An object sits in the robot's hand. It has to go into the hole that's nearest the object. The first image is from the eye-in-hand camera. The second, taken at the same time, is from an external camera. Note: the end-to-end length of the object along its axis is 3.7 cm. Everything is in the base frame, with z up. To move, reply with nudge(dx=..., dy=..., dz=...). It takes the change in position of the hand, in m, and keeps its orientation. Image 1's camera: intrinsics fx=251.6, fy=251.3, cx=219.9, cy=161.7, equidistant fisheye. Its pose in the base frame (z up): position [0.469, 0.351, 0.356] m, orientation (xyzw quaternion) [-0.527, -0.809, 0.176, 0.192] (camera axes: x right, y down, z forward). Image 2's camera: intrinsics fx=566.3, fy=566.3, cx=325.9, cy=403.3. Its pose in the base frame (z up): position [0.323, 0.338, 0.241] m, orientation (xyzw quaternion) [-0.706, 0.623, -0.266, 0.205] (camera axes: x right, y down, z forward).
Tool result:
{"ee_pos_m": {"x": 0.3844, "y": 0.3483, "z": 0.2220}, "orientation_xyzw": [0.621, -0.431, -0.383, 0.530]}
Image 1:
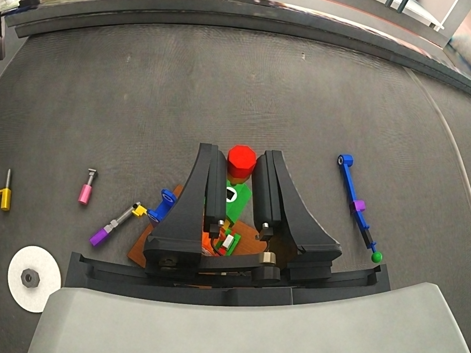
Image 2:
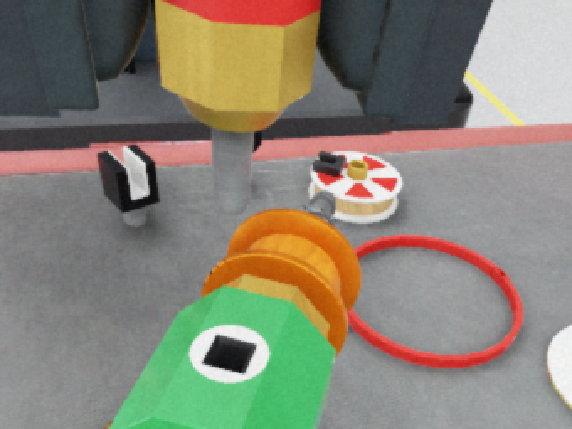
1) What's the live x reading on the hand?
0.3844 m

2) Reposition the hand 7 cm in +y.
nudge(dx=0.0000, dy=0.0700, dz=0.0000)

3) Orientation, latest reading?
[0.621, -0.431, -0.383, 0.530]

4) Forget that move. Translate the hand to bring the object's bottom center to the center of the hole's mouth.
nudge(dx=-0.0028, dy=-0.0001, dz=-0.0250)
